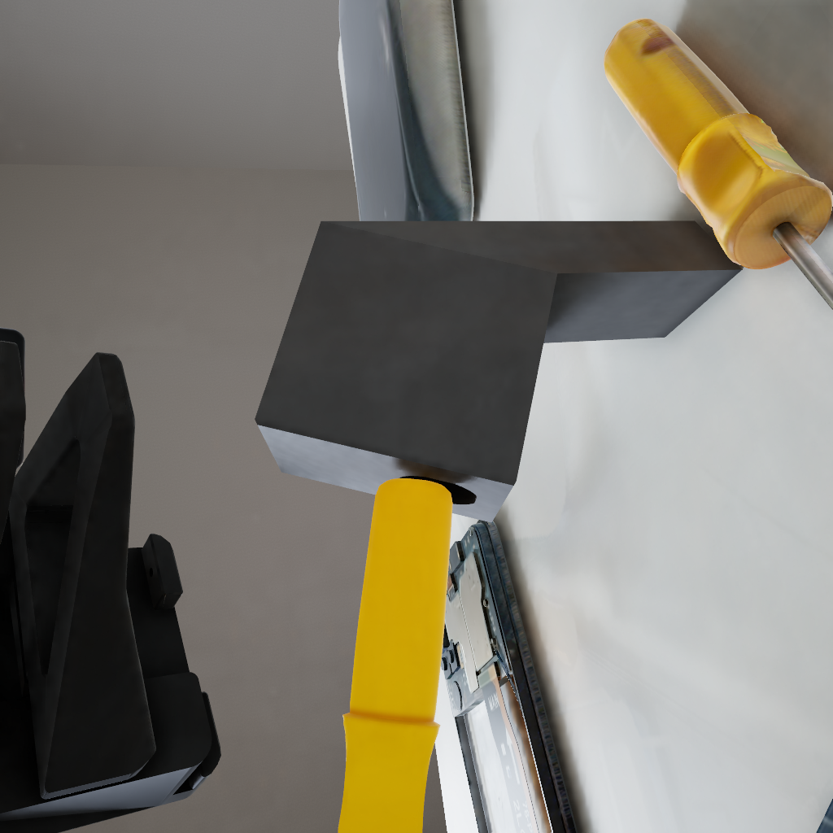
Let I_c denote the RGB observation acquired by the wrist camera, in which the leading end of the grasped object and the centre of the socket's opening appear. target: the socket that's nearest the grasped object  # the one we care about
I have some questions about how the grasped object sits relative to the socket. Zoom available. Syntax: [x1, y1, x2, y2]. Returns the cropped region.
[300, 300, 720, 720]
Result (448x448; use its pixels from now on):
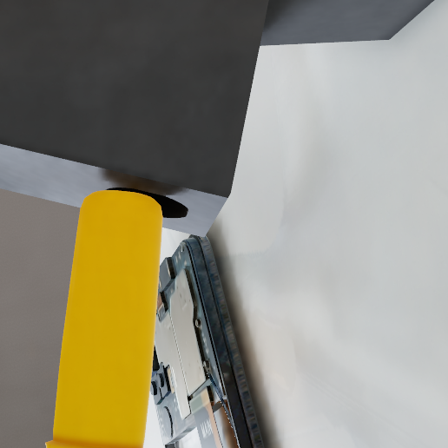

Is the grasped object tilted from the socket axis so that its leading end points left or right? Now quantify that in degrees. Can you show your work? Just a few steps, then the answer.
Leading end at (123, 196)
20 mm back along its center line: (107, 353)
If it were straight, that would be at (85, 349)
The difference has a component of 22.3 px right
At about 8.08 px/mm, that's 22.3 / 8.08 = 2.8 mm
Its tail end leans asin(2.8 / 20) = 8° that way, so its leading end points left
=> left, 8 degrees

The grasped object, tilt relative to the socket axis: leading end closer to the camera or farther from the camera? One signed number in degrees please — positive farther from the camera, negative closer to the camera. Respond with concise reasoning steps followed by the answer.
Leading end at (123, 196)
20 mm back along its center line: (107, 353)
If it were straight, that would be at (85, 349)
The difference has a component of 0.2 px farther from the camera
At about 0.59 px/mm, that's 0.2 / 0.59 = 0.3 mm
Its tail end leans asin(0.3 / 20) = 1° that way, so its leading end points closer to the camera
=> -1

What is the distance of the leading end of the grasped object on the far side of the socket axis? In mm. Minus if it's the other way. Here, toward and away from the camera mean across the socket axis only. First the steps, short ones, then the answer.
Leading end at (123, 196), socket at (146, 203)
Gap along the axis ≈ 1.8 mm
Pushed straight in, it lands at (126, 184)
Its miss has a component of 14.1 px closer to the camera
Scale that way ≈ 1.93 px/mm
Offset = 14.1 / 1.93 = 7.3 mm
=> -7.3
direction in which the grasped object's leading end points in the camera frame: [0.10, -0.94, 0.32]
